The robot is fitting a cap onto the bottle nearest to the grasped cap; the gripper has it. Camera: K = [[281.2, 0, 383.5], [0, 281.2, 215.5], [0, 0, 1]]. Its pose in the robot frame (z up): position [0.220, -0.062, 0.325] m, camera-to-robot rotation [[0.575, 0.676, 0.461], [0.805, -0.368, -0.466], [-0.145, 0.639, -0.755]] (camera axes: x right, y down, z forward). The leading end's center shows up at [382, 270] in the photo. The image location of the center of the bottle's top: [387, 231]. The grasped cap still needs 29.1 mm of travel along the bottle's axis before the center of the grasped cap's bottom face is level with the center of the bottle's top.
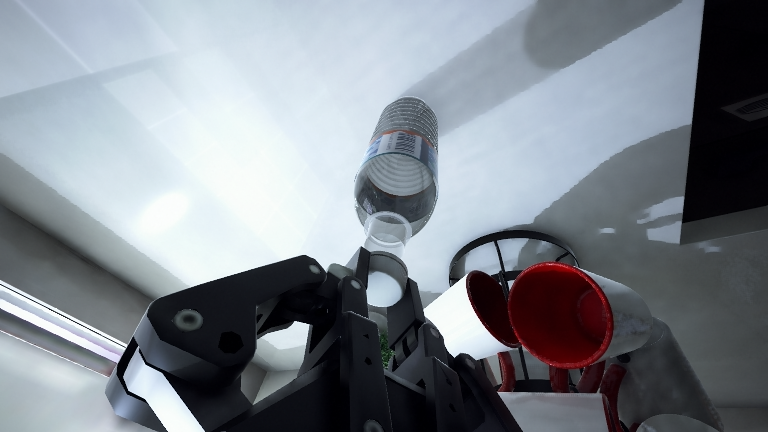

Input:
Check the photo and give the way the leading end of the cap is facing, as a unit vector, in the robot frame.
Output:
[0.14, -0.04, -0.99]
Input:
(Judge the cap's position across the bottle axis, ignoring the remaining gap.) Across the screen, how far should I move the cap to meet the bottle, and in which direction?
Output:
1.5 mm to the left
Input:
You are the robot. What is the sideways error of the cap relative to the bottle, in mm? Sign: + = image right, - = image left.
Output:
+1.5 mm
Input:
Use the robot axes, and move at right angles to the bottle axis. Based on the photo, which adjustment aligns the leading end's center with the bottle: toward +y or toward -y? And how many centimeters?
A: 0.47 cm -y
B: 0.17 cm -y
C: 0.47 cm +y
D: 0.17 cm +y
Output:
D
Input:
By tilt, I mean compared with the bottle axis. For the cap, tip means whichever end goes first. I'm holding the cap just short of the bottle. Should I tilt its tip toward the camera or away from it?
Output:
Toward the camera.
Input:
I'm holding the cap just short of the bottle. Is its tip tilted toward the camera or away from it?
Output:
Away from the camera.
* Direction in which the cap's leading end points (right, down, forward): [0.19, -0.52, 0.83]
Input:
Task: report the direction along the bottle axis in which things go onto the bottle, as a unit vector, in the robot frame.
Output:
[0.00, 0.00, -1.00]
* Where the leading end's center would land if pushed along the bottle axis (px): [389, 236]
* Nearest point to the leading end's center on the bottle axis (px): [380, 266]
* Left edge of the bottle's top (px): [363, 227]
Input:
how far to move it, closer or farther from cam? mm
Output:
closer, 4.1 mm
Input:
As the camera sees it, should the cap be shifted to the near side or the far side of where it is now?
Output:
the near side
